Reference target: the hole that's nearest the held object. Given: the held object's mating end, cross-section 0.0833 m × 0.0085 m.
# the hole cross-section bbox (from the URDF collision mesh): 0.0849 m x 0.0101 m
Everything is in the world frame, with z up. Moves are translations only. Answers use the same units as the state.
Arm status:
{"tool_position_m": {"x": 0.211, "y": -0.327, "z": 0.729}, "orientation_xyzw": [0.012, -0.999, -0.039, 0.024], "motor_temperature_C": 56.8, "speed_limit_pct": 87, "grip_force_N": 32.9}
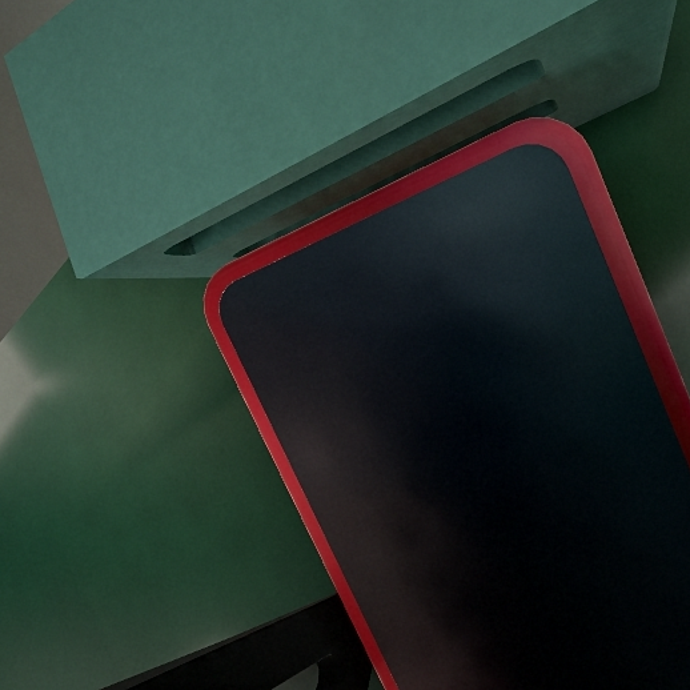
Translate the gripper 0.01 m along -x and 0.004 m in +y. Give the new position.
{"x": 0.201, "y": -0.323, "z": 0.729}

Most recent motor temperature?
56.8 C
